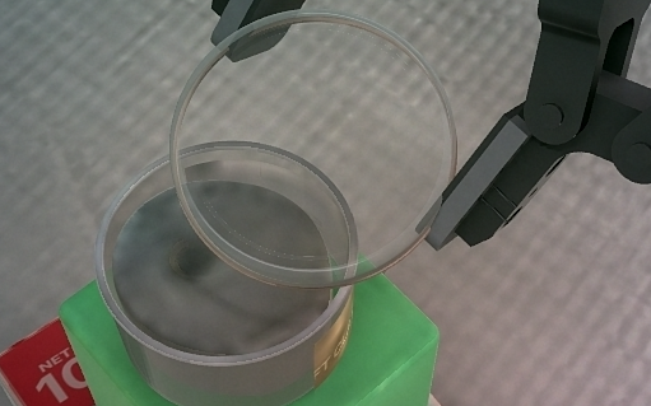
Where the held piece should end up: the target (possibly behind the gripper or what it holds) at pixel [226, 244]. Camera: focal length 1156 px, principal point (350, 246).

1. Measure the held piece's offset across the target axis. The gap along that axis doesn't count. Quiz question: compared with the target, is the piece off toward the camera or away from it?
Away from it
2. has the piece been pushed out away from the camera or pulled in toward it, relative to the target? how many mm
pushed out away from the camera, 14.5 mm
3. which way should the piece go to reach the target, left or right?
left
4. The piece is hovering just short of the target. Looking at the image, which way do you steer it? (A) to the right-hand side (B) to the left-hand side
B
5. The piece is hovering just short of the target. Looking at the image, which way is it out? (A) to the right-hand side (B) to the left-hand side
A
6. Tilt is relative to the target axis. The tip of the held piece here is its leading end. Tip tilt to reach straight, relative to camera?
19° toward the camera.
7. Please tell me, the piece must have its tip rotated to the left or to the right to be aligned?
To the left.
